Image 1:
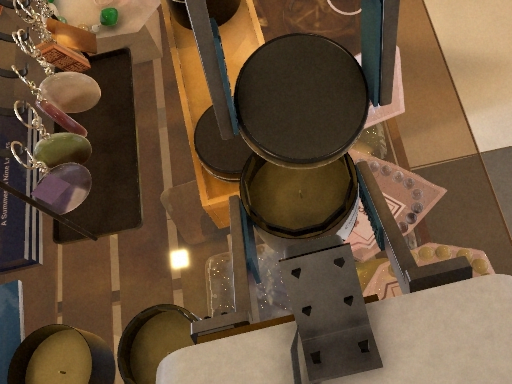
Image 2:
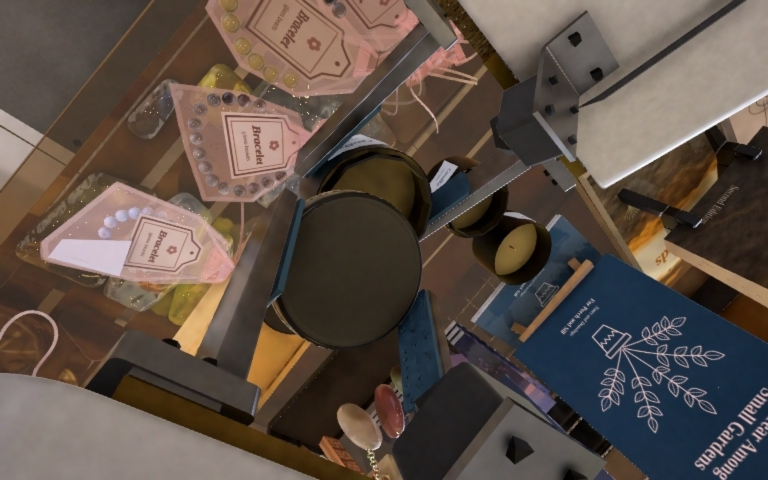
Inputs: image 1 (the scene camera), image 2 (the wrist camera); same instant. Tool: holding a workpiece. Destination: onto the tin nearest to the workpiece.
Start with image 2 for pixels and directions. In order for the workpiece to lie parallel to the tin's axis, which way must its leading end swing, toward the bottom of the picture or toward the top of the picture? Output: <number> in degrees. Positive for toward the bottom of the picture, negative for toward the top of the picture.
-16
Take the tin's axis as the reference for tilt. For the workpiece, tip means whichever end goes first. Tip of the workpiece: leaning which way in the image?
Left
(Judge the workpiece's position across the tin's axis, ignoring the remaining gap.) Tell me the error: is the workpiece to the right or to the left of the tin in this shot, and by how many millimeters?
To the left, 26 millimeters
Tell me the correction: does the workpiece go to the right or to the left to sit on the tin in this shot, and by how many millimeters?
To the right, 26 millimeters
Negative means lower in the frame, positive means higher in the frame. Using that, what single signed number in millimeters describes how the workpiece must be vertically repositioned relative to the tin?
+12 mm
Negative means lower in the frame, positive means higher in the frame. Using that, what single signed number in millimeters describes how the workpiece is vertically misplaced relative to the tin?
-12 mm
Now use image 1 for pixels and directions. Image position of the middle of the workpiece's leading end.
(300,102)
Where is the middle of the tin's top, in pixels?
(296,179)
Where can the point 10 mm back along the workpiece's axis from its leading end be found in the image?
(301,96)
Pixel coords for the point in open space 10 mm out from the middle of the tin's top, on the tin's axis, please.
(294,171)
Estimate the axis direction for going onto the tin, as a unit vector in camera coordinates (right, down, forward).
[0.18, 0.38, 0.91]
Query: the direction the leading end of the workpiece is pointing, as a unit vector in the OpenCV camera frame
[0.02, 0.15, 0.99]
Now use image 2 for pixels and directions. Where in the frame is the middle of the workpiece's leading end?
(345,268)
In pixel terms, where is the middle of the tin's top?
(379,213)
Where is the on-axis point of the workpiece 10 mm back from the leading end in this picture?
(354,272)
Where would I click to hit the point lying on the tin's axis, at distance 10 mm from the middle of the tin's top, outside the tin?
(386,220)
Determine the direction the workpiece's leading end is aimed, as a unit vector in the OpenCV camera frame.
[-0.43, -0.09, 0.90]
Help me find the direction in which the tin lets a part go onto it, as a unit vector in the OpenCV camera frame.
[-0.34, -0.38, 0.86]
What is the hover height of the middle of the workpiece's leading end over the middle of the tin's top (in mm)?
30
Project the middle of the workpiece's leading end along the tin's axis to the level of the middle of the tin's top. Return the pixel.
(329,242)
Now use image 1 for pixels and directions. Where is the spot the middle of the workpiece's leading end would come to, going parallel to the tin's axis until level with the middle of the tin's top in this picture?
(306,132)
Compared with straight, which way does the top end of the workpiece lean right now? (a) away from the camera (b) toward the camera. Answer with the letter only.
b
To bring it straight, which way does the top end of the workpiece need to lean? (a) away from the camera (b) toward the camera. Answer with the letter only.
a
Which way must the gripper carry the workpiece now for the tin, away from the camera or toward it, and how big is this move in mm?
Toward the camera, 26 mm.
